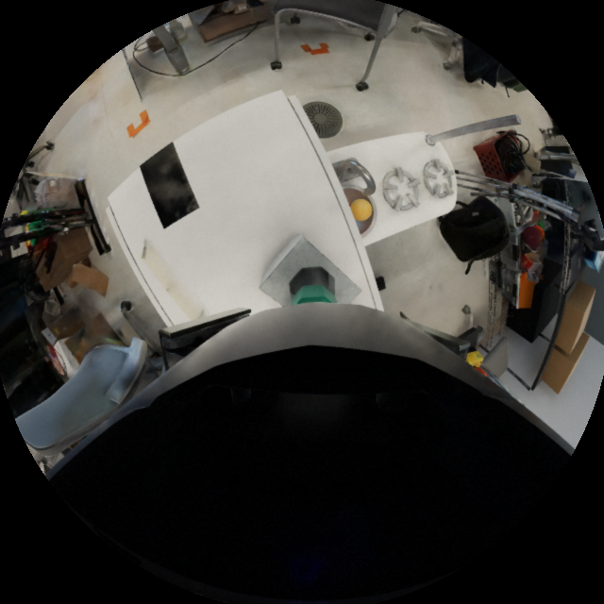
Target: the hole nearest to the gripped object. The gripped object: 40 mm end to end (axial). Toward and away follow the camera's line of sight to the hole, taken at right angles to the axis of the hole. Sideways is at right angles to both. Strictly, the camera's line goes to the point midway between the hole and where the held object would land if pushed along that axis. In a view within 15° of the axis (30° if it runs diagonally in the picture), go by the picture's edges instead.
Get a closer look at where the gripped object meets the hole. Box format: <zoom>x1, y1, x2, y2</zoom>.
<zoom>270, 250, 400, 380</zoom>
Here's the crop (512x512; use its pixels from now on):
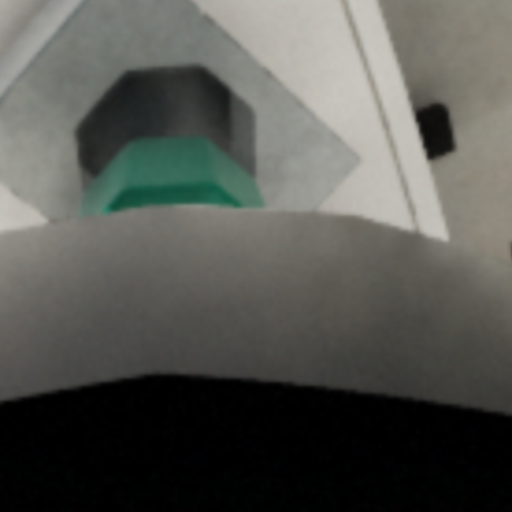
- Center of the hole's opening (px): [168, 155]
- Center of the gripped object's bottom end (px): [171, 220]
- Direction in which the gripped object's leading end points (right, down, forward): [0.04, -0.29, 0.96]
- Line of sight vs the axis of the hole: 21.3°
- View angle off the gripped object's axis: 17.9°
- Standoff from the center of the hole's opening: 5.3 mm
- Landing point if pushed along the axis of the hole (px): [168, 211]
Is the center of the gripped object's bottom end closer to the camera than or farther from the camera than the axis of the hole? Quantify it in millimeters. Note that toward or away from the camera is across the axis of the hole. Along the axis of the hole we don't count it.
Farther, 12.8 mm
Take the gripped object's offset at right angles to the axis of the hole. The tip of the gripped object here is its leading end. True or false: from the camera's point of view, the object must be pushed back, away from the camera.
False
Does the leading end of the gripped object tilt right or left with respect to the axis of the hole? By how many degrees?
Right, 5.4°
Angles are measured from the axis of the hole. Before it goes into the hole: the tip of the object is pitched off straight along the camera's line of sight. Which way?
Away from the lens
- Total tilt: 10.2°
